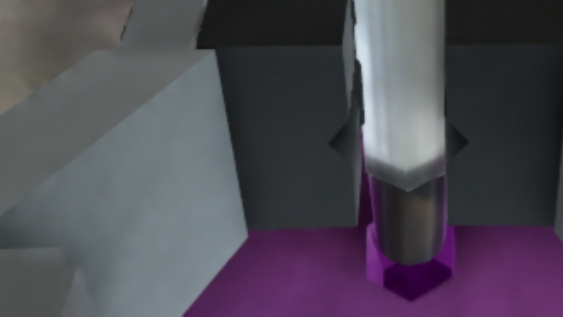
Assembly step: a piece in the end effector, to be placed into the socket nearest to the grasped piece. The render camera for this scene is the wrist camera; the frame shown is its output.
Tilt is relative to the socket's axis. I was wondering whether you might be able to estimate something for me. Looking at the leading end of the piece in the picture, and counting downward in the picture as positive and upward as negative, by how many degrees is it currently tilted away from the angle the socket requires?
+27°
